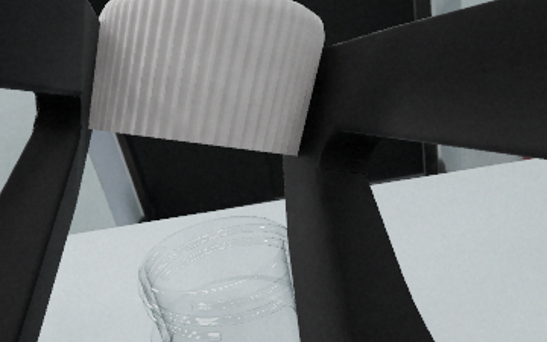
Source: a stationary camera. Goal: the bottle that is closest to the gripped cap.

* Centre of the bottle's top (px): (209,250)
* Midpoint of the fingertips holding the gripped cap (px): (196,87)
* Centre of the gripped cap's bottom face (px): (187,141)
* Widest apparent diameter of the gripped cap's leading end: 212 px
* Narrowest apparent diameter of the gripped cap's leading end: 1 px
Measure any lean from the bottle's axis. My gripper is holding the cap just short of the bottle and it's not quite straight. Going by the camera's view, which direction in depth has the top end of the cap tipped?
Away from the camera
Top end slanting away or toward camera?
away
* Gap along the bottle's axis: 20.6 mm
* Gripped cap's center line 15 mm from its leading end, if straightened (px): (158,39)
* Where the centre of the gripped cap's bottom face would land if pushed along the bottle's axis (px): (219,255)
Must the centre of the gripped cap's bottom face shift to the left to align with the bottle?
Yes
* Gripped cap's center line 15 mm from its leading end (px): (206,34)
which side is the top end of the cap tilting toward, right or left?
right
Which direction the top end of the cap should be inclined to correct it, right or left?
It should be inclined to the left.
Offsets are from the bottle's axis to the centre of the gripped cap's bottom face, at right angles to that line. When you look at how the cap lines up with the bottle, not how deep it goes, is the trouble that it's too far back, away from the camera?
No
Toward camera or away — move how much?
2.8 mm away from the camera.
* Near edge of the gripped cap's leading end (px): (202,143)
